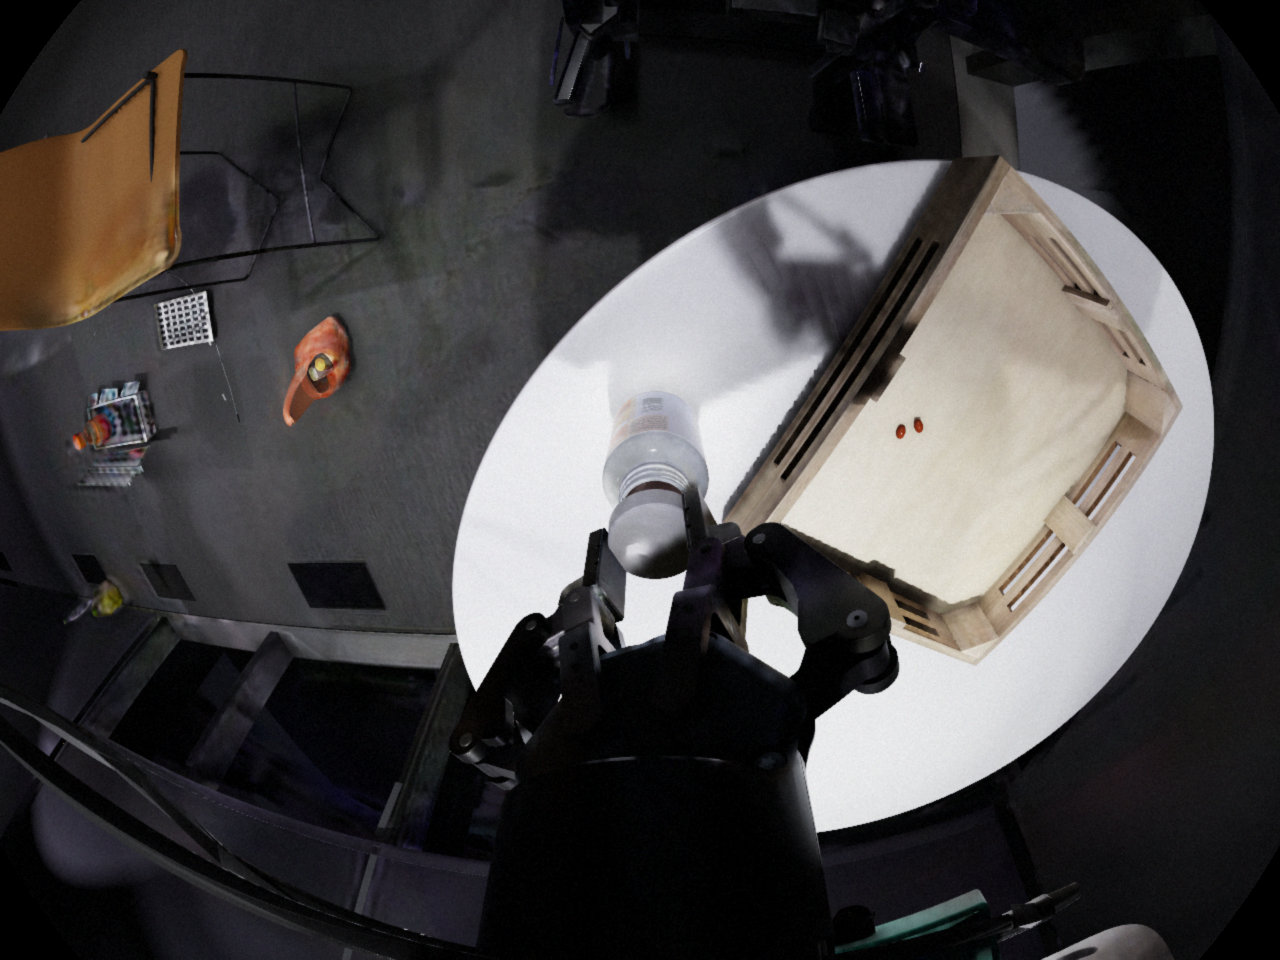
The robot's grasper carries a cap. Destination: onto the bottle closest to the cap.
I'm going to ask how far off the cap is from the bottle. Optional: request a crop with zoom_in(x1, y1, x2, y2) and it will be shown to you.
zoom_in(570, 420, 740, 590)
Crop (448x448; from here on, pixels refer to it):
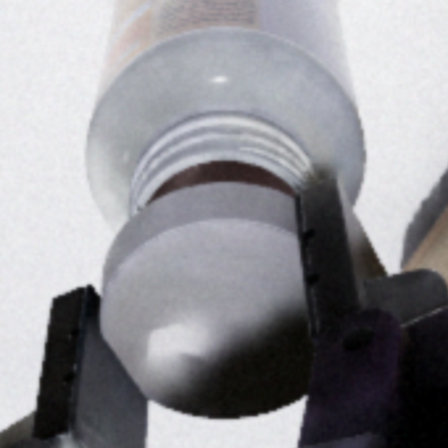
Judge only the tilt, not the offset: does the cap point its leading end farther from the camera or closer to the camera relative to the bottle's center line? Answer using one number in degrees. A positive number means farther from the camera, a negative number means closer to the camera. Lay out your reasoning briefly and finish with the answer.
Leading end at [225, 285]
10 mm back along its center line: [226, 323]
If it were straight, that would be at [224, 322]
The difference has a component of 1.2 px farther from the camera
At about 5.15 px/mm, that's 1.2 / 5.15 = 0.2 mm
Its tail end leans asin(0.2 / 10) = 1° that way, so its leading end points closer to the camera
Final answer: -1
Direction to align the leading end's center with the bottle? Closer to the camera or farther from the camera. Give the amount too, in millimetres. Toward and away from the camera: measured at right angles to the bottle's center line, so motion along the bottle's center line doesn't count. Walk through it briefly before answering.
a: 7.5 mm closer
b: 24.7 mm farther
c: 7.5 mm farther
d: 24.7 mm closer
Leading end at [225, 285], bottle at [225, 235]
Gap along the axis ≈ 26.9 mm
Pushed straight on, it lands at [225, 199]
Its miss has a component of 35.3 px closer to the camera
Scale that way ≈ 4.7 px/mm
Offset = 35.3 / 4.7 = 7.5 mm
Final answer: c
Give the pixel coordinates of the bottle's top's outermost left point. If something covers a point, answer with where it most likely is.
[129, 234]
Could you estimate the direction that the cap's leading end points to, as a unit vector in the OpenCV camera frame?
[0.01, -0.51, 0.86]
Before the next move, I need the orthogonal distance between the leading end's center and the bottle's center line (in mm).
7.5
